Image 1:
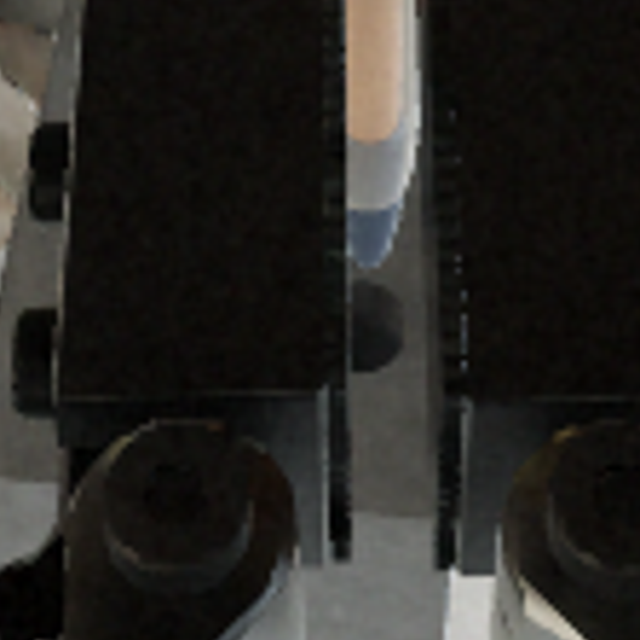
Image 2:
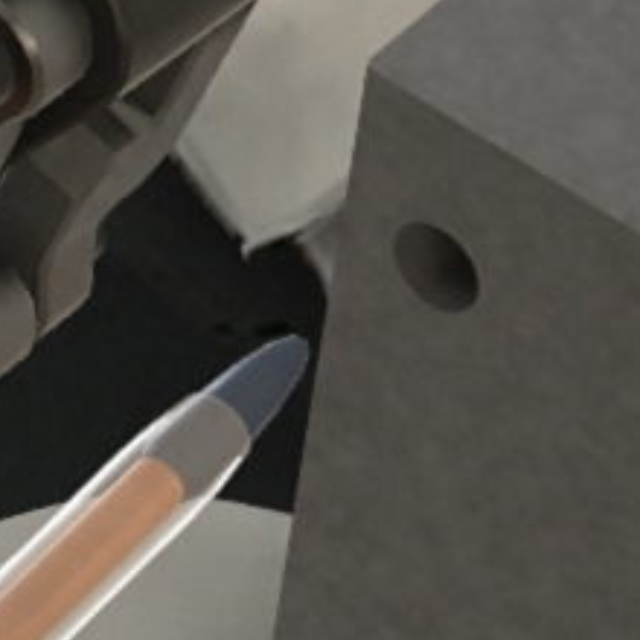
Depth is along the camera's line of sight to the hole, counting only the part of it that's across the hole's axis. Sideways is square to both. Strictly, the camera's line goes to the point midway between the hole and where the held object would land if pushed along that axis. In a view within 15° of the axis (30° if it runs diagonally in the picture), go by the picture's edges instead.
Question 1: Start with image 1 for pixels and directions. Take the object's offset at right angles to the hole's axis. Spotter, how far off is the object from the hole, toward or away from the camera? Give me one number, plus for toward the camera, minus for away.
+4 mm

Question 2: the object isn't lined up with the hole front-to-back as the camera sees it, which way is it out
forward, toward the camera

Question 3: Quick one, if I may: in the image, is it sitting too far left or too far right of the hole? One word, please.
right

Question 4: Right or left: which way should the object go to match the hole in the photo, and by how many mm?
Left, 1 mm

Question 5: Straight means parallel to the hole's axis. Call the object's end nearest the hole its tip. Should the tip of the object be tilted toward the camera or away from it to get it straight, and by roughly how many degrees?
Away from the camera, 5°
